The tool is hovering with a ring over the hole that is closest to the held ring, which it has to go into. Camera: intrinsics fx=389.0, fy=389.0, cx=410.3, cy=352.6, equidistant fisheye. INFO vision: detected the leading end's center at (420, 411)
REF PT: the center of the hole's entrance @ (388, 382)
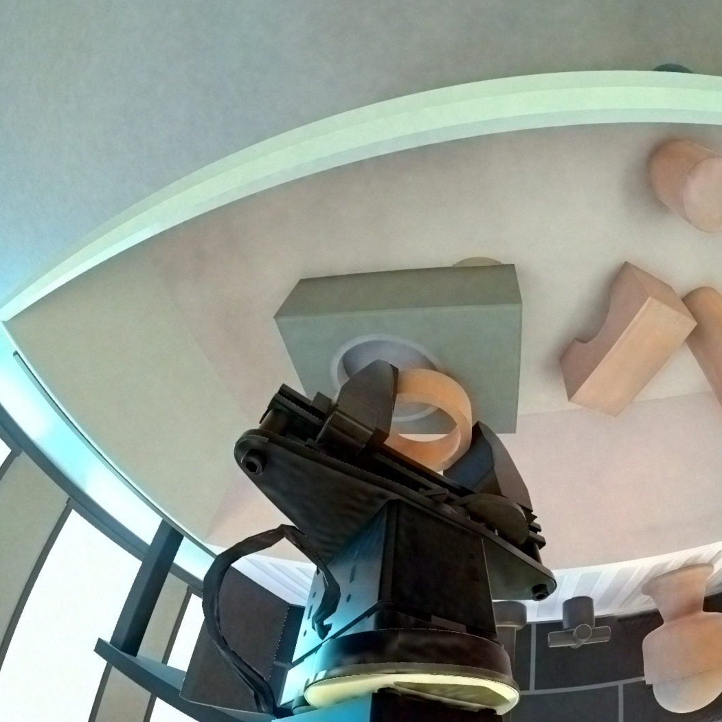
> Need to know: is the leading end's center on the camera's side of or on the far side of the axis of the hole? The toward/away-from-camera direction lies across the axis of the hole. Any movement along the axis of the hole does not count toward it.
far side

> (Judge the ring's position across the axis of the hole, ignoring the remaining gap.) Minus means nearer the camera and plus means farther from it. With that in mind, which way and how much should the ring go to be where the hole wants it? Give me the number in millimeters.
-1.3 mm

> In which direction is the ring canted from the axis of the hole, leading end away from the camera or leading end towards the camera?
away

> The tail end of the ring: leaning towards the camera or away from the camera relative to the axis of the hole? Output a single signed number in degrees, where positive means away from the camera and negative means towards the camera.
-11
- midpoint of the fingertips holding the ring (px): (419, 416)
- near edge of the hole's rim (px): (394, 341)
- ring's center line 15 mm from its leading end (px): (417, 435)
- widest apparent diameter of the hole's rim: 106 px
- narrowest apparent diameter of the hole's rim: 75 px
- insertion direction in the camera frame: [0.13, -0.63, 0.76]
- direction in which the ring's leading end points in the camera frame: [0.11, -0.48, 0.87]
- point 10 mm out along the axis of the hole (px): (383, 399)
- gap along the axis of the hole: 11.6 mm
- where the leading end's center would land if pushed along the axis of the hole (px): (423, 391)
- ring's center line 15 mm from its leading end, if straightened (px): (416, 440)
